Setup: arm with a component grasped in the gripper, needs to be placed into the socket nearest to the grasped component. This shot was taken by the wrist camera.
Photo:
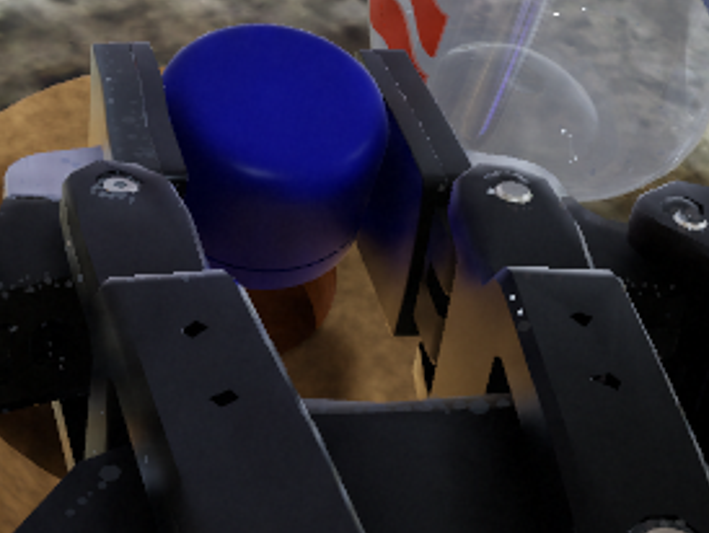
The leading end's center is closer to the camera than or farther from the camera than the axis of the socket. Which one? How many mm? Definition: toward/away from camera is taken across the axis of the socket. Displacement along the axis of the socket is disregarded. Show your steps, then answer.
Leading end at [251, 201], socket at [212, 260]
Gap along the axis ≈ 8.2 mm
Pushed straight in, it lands at [239, 242]
Its miss has a component of 24.2 px farther from the camera
Scale that way ≈ 5.51 px/mm
Offset = 24.2 / 5.51 = 4.4 mm
Final answer: Farther, 4.4 mm
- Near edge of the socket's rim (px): [184, 358]
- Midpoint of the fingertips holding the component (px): [243, 116]
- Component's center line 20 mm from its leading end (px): [277, 94]
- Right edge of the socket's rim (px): [335, 292]
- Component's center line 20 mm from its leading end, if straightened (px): [281, 90]
